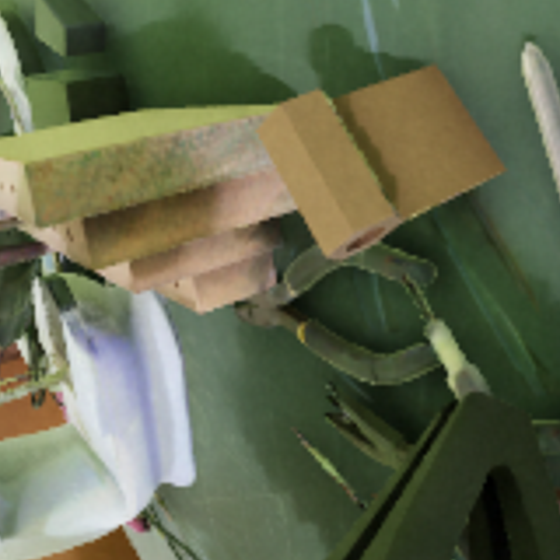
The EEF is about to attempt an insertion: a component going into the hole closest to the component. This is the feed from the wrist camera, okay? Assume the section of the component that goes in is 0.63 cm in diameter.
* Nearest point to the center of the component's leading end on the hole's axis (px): (389, 279)
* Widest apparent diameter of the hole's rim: 45 px
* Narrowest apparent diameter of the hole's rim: 10 px
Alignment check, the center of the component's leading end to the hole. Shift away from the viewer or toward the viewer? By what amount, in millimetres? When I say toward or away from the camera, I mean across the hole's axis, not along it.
Unclear from this view: somewhere between 12 mm toward and 2 mm away. I'd look again from closer, or from another side.
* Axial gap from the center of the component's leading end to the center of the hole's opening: 10 mm
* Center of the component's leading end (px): (404, 274)
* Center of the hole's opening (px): (365, 238)
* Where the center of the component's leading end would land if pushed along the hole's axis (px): (380, 235)
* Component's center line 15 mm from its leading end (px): (440, 337)
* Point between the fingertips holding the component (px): (487, 404)
